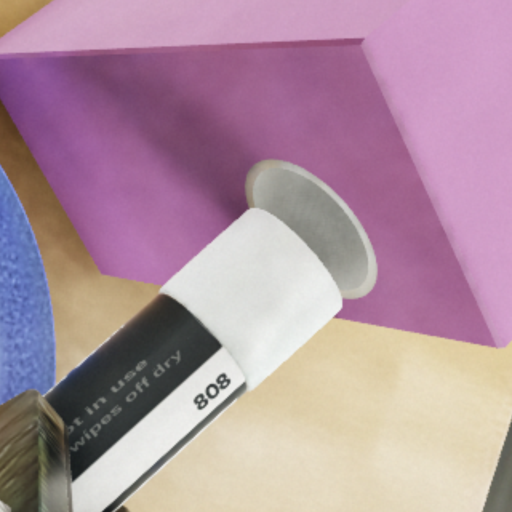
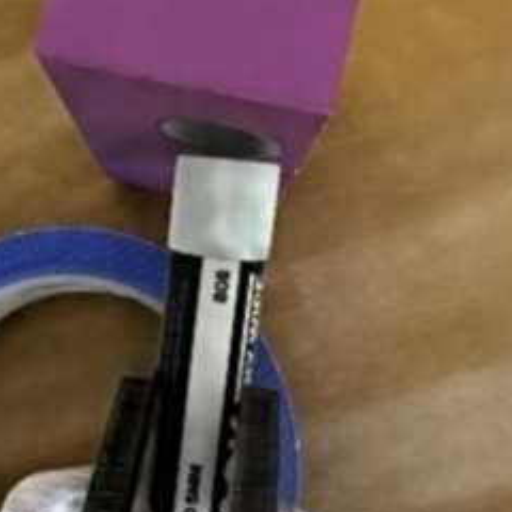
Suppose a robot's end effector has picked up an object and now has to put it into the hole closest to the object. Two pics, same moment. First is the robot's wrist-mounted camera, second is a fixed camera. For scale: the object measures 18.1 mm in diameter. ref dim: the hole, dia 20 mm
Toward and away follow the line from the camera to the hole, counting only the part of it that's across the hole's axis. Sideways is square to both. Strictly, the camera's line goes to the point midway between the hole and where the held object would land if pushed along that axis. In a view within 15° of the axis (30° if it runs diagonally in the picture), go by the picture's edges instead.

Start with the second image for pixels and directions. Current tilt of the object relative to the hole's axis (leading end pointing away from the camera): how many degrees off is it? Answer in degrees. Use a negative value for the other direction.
-12
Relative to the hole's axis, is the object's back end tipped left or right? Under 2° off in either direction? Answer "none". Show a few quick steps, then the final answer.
Leading end at [228, 160]
50 mm back along its center line: [196, 430]
If it were straight, that would be at [162, 436]
The difference has a component of 34.2 px right
At about 5.65 px/mm, that's 34.2 / 5.65 = 6.1 mm
Its back end leans asin(6.1 / 50) = 7° that way, so its leading end points left
So: right
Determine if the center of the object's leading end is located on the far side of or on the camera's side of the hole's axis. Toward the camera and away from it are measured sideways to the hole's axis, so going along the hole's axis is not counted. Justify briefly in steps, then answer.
The second image: leading end at [228, 160], hole at [216, 139]
The first image: leading end at [295, 258], hole at [309, 230]
Let g be the gap along the axis, d the offset away from the second image's camera, and s the offset to the right in the second image
s ≈ 2.9 mm
In the second image it looks 3.1 mm out along the axis: 0.97 g + 0.25 d = 3.1
In the first image it looks 1.6 mm across the axis (down is positive): -0.52 d + 0.86 s = 1.6
Solving: g = 2.8 mm, d = 1.7 mm
So: far side
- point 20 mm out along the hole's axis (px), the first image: [207, 322]
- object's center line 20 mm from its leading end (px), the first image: [185, 357]
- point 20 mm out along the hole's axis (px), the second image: [190, 248]
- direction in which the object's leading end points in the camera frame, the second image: [0.10, -0.99, -0.12]
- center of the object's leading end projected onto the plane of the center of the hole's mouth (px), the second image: [232, 144]
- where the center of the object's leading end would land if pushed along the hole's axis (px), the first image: [309, 246]
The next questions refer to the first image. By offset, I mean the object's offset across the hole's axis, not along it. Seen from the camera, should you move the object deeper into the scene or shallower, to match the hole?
Shallower
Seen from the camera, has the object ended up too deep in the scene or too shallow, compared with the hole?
Too deep
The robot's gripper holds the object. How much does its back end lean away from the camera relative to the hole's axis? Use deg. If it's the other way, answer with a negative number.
+14
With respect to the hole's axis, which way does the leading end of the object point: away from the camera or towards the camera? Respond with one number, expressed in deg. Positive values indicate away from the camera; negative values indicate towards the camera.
-14
